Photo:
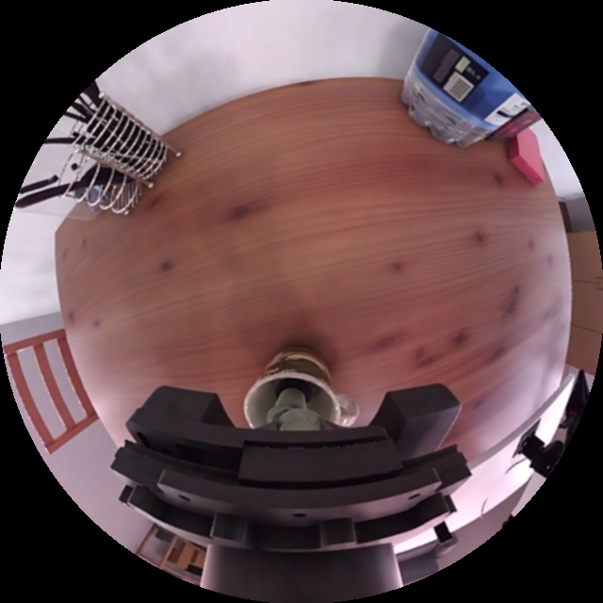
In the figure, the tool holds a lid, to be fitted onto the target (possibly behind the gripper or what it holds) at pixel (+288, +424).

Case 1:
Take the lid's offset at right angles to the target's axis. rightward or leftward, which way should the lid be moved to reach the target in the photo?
leftward
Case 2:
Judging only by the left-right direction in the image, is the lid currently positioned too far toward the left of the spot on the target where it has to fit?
No
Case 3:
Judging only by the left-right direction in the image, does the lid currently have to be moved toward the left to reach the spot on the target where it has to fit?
Yes
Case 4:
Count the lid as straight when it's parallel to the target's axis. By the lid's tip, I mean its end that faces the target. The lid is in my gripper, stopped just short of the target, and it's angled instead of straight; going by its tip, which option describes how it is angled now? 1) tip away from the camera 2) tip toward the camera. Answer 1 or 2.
1
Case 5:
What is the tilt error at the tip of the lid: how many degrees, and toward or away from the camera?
10° away from the camera
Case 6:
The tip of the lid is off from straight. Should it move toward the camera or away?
toward
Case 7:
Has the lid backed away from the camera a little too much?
No
